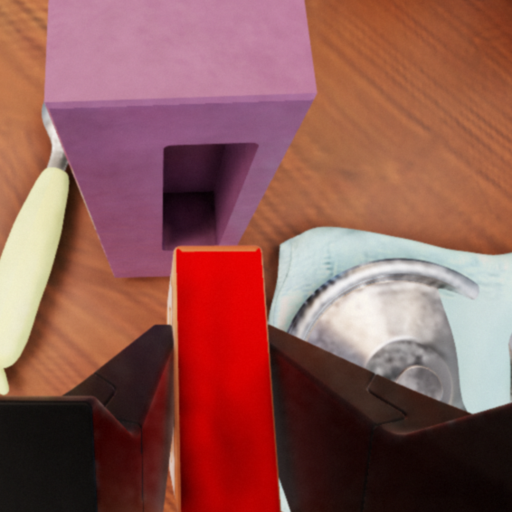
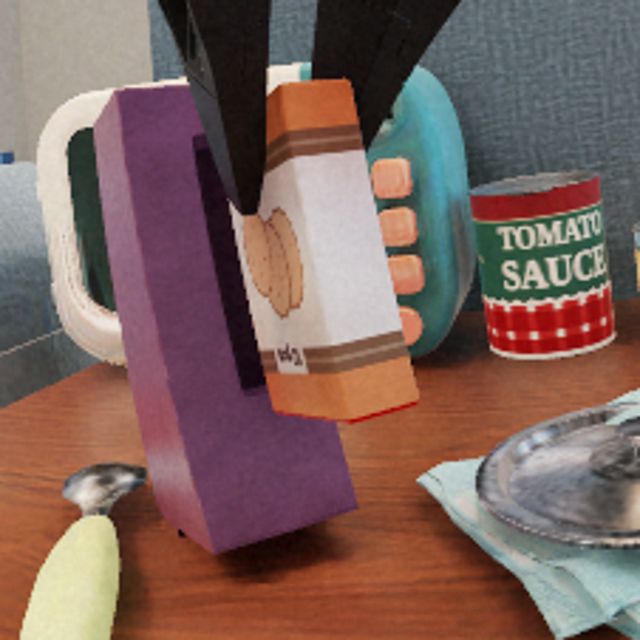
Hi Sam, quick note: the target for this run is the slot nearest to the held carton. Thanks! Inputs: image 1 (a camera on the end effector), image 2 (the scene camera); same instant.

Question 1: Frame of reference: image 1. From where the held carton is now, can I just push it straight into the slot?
Not yet. Shift the held carton 5 mm toward the camera. Then push it straight in.
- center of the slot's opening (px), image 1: (197, 211)
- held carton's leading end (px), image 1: (201, 284)
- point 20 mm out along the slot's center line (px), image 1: (201, 284)
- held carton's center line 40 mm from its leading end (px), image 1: (207, 446)
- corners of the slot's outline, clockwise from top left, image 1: (163, 145), (260, 142), (217, 249), (162, 250)
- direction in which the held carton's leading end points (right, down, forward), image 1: [0.00, -0.96, 0.29]
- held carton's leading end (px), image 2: (273, 270)
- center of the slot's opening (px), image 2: (246, 261)
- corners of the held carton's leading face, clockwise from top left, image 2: (217, 137), (278, 131), (334, 399), (273, 415)
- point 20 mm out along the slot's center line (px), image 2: (269, 253)
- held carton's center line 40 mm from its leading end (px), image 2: (332, 251)
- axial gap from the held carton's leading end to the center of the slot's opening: 19 mm
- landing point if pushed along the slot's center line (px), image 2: (250, 276)
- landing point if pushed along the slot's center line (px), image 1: (197, 217)
